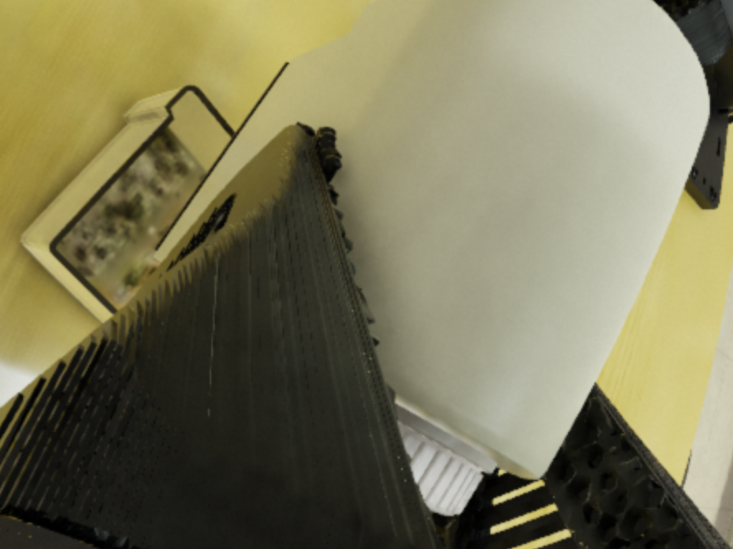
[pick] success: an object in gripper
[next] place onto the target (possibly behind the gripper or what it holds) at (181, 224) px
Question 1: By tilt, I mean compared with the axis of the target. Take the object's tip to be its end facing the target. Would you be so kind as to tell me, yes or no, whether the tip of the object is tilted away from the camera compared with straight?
Yes
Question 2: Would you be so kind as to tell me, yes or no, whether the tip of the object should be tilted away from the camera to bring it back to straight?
No
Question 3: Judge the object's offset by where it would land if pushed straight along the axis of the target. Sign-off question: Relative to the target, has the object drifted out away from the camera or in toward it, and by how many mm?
Out away from the camera, 9 mm
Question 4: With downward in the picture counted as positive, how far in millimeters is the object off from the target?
-3 mm
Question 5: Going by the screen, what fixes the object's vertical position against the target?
Bring it lower
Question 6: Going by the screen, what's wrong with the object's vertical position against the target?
It's high
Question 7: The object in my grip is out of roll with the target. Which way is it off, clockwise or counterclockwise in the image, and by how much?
Counterclockwise, by 9°.
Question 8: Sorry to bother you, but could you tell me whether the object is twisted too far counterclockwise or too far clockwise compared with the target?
Counterclockwise
